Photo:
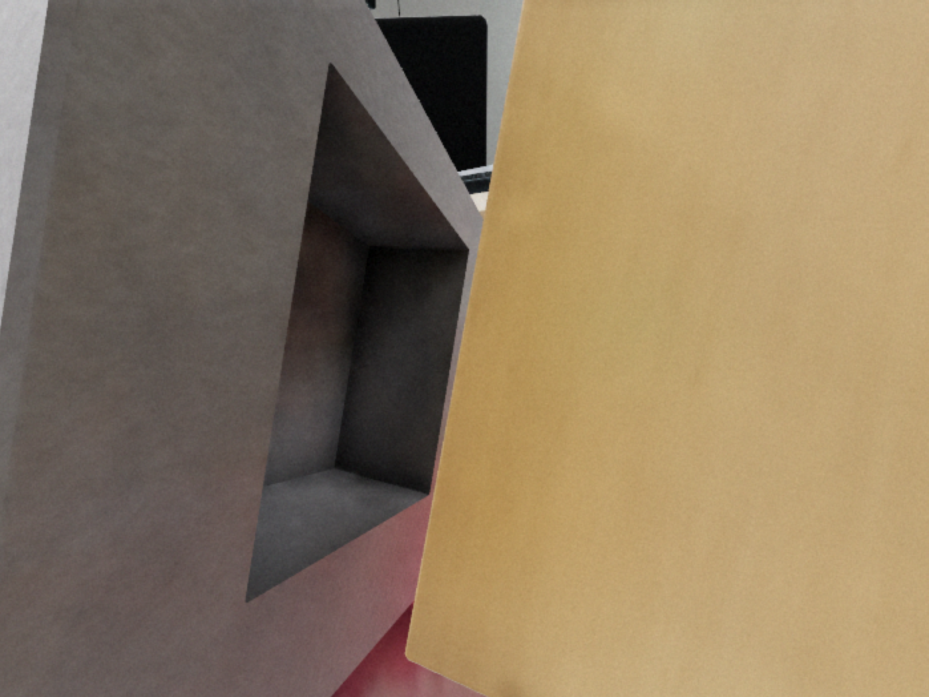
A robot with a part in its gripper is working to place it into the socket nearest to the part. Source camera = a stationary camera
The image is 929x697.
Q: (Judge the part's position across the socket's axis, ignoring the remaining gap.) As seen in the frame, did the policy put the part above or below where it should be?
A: Above
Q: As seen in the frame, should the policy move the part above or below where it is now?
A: Below
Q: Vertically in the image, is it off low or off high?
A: High
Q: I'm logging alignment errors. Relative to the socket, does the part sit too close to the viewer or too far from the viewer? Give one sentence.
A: It sits too close to the viewer.
